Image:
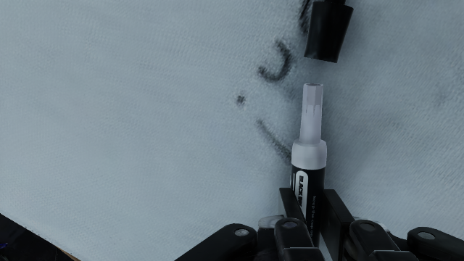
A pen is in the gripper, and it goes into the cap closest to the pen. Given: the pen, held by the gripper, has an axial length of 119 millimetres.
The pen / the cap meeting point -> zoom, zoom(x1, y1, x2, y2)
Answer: zoom(260, 20, 370, 130)
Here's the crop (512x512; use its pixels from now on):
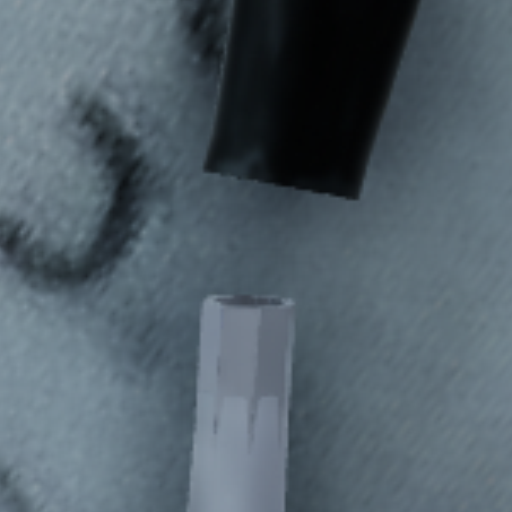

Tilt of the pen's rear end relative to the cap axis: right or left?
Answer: right

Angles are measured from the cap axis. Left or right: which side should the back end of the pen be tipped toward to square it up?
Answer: Left

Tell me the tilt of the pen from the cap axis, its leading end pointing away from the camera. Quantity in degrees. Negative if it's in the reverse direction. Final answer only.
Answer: -4

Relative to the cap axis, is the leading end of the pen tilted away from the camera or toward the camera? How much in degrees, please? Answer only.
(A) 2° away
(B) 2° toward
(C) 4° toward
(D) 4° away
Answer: C
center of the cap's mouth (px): (279, 185)
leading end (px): (249, 301)
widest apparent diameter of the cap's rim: 106 px
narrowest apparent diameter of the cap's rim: 1 px
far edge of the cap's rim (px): (279, 185)
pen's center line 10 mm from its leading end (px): (242, 401)
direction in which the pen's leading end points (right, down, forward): [-0.01, -0.96, -0.28]
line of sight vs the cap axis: 90°
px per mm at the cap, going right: 10.5
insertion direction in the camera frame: [0.18, -0.95, -0.25]
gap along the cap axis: 11.3 mm
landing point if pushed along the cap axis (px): (278, 185)
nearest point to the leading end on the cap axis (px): (251, 299)
